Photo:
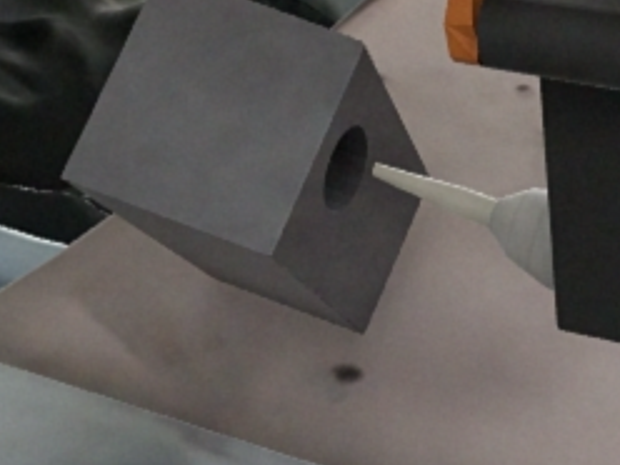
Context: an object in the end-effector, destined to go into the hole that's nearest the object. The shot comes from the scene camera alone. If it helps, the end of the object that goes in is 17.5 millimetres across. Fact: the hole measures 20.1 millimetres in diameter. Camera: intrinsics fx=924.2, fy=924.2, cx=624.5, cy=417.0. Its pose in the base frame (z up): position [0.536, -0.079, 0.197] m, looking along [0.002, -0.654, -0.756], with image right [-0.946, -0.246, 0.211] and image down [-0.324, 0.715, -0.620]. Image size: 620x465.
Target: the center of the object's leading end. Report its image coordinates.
[375, 169]
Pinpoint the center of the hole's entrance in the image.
[346, 170]
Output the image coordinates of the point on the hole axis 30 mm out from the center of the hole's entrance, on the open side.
[472, 217]
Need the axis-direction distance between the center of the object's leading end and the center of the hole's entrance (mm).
7
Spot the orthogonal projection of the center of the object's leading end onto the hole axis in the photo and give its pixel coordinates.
[374, 181]
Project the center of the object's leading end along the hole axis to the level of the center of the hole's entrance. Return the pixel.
[346, 158]
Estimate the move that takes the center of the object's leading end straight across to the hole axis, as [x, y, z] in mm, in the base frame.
[0.0, 0.2, -3.0]
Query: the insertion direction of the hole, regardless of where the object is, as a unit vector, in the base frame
[1.00, -0.04, 0.00]
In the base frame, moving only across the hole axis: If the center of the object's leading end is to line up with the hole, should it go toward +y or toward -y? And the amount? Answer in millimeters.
0 mm
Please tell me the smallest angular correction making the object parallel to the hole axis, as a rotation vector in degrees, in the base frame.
[0, 0, 0]
